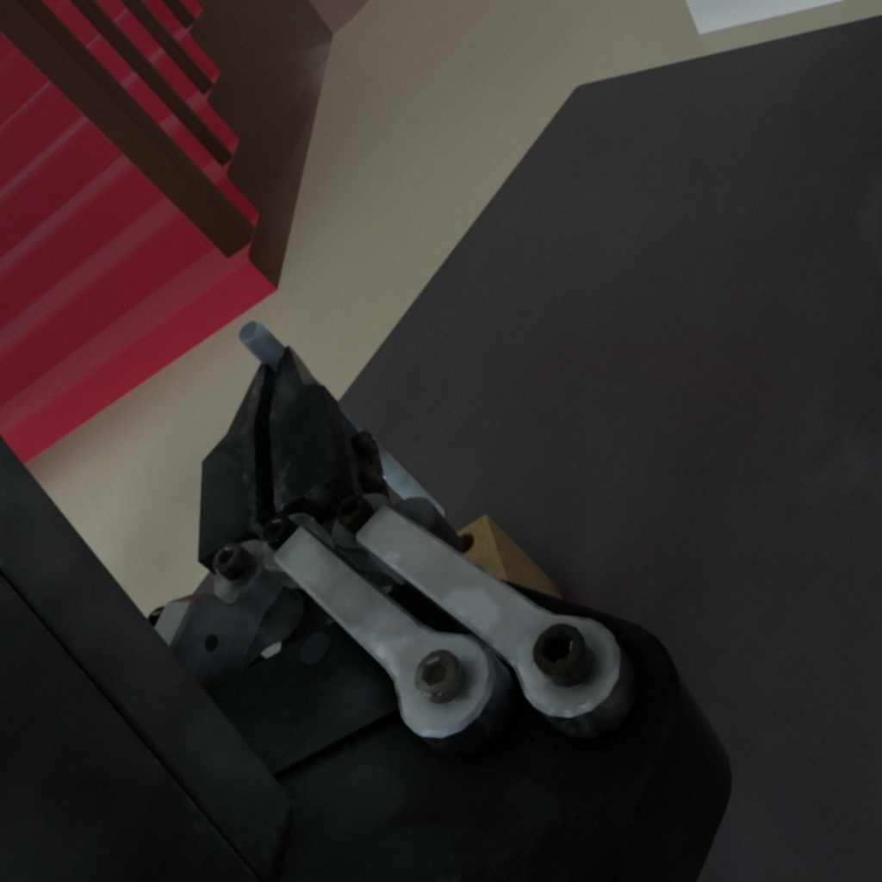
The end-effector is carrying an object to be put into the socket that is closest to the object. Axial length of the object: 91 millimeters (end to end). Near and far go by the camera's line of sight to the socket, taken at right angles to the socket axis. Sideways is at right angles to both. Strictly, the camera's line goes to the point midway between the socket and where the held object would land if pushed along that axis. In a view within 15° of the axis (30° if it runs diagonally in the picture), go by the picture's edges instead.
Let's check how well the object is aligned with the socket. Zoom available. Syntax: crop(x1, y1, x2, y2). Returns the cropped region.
crop(370, 470, 550, 650)
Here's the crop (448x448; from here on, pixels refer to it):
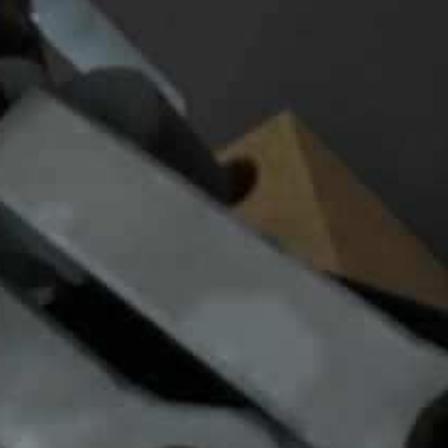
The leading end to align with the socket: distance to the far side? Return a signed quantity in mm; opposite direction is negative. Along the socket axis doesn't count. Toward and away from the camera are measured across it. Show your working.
Leading end at (164,115), socket at (233,183)
Gap along the axis ≈ 20.0 mm
Pushed straight in, it lands at (251,198)
Its miss has a component of 23.7 px to the near side
Scale that way ≈ 5.36 px/mm
Offset = 23.7 / 5.36 = 4.4 mm
=> 4.4
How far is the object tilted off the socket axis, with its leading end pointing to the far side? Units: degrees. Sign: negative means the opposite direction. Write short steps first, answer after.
Leading end at (164,115)
20 mm back along its center line: (86,37)
If it were straight, that would be at (67,23)
The difference has a component of 20.5 px to the near side
At about 5.18 px/mm, that's 20.5 / 5.18 = 4.0 mm
Its tail end leans asin(4.0 / 20) = 12° that way, so its leading end points to the far side
=> 12
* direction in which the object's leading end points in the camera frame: [0.44, 0.51, 0.74]
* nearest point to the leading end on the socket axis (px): (146,100)
